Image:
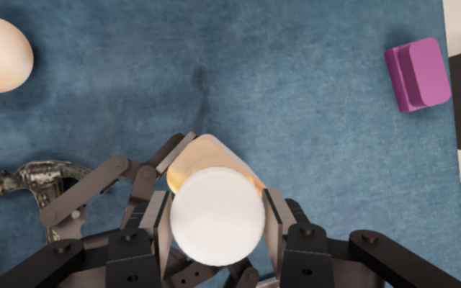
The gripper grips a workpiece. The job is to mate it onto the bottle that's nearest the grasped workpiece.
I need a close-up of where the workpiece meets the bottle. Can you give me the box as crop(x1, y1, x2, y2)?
crop(150, 148, 290, 288)
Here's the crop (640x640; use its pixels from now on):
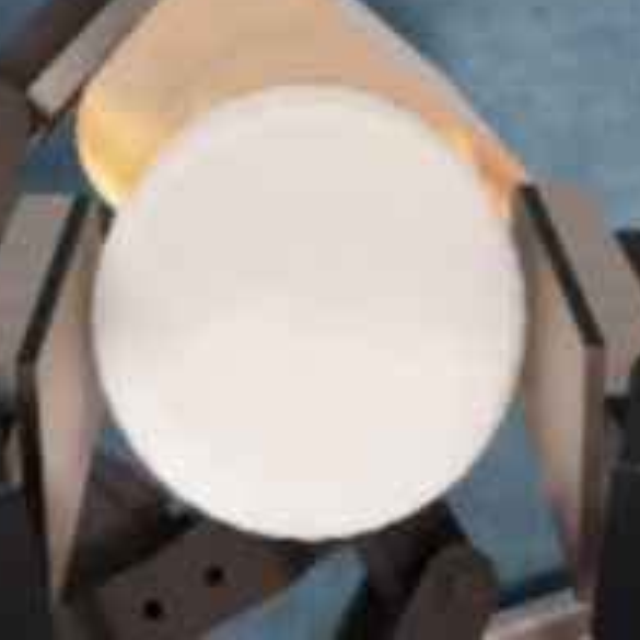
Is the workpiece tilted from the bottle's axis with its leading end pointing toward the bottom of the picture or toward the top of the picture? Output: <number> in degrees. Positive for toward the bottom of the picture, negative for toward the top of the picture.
2
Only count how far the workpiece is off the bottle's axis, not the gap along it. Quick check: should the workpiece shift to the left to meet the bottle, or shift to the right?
It should shift to the right.
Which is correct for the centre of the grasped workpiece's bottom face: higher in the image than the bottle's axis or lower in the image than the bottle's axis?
Lower
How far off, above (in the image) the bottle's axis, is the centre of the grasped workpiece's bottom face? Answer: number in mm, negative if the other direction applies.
-2
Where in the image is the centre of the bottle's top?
[313, 229]
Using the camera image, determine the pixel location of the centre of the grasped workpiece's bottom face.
[309, 287]
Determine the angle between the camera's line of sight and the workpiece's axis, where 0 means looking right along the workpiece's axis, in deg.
12°
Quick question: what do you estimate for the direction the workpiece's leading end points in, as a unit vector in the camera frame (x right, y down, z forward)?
[-0.04, -0.02, 1.00]
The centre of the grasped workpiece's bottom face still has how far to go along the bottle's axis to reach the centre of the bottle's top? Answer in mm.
Hard to tell from nearly end-on: about 11 to 30 mm. A side view would settle it.
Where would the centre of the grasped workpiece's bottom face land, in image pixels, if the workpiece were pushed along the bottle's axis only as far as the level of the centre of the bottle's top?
[307, 246]
